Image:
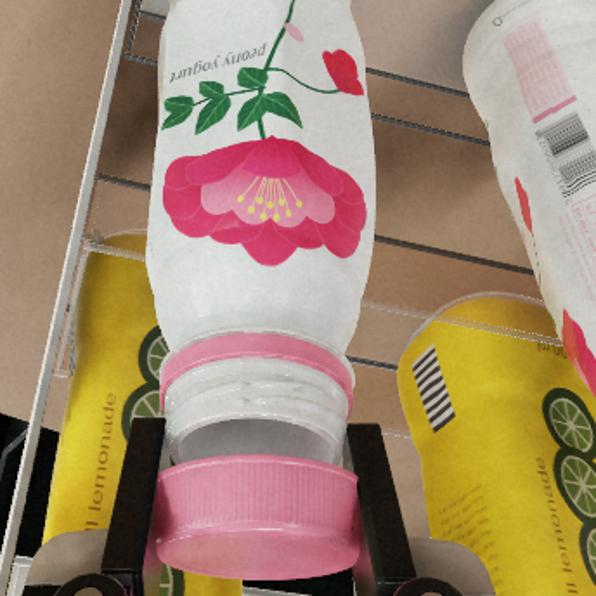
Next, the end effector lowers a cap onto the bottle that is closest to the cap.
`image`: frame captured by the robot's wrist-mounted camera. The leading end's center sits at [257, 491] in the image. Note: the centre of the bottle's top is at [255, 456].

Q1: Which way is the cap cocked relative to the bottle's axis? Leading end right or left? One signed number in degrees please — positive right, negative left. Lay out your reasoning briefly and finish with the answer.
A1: Leading end at [257, 491]
10 mm back along its center line: [257, 547]
If it were straight, that would be at [256, 545]
The difference has a component of 0.9 px right
At about 5.45 px/mm, that's 0.9 / 5.45 = 0.2 mm
Its back end leans asin(0.2 / 10) = 1° that way, so its leading end points left
Answer: -1
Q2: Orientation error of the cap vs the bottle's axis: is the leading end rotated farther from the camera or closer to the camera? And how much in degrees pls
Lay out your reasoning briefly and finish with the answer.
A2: Leading end at [257, 491]
10 mm back along its center line: [257, 547]
If it were straight, that would be at [256, 545]
The difference has a component of 2.1 px farther from the camera
At about 1.99 px/mm, that's 2.1 / 1.99 = 1.1 mm
Its back end leans asin(1.1 / 10) = 6° that way, so its leading end points closer to the camera
Answer: 6° closer
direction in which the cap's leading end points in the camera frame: [0.02, -0.78, 0.62]
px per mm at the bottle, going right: 5.0
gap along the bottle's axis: 7.0 mm
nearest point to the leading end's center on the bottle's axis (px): [255, 491]
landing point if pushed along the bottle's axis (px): [257, 456]
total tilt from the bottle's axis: 6°
